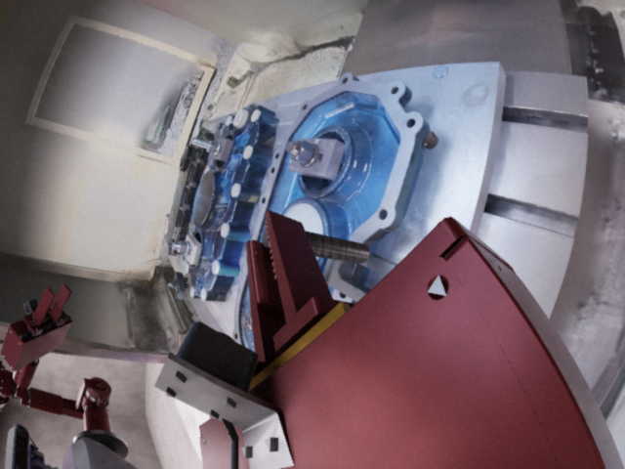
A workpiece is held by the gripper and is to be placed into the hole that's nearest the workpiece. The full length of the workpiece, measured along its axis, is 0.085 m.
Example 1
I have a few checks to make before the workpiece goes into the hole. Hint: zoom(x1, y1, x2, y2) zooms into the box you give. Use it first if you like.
zoom(280, 180, 440, 340)
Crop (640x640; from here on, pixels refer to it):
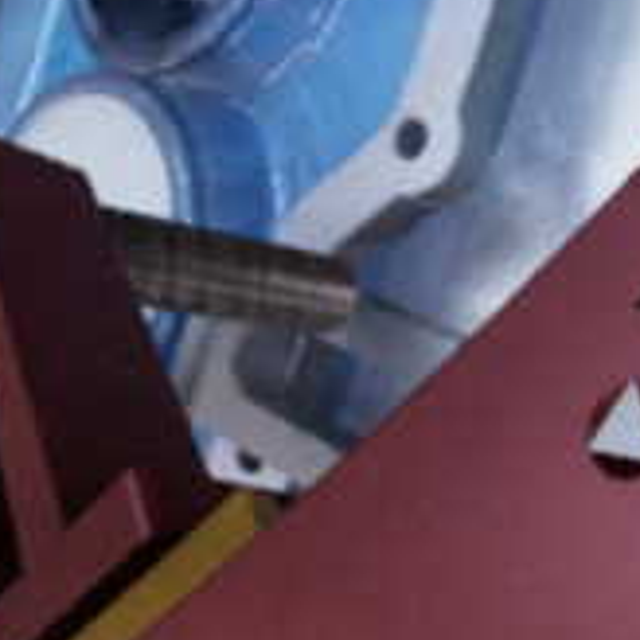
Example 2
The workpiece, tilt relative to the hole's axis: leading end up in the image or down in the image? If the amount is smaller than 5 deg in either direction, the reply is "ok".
ok
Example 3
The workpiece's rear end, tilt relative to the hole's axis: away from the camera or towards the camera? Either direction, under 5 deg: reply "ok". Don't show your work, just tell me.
ok
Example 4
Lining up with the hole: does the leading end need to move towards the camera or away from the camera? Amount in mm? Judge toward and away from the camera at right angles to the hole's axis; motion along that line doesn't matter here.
8.5 mm away
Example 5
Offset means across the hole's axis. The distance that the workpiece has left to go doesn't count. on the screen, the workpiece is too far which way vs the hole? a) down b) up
b
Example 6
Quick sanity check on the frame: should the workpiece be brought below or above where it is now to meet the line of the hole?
Below
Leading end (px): (326, 294)
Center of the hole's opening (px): (317, 388)
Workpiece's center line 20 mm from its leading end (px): (258, 282)
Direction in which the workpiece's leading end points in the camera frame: [0.74, 0.16, 0.66]
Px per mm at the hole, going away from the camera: 3.8
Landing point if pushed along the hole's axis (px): (364, 302)
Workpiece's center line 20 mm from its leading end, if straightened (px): (257, 280)
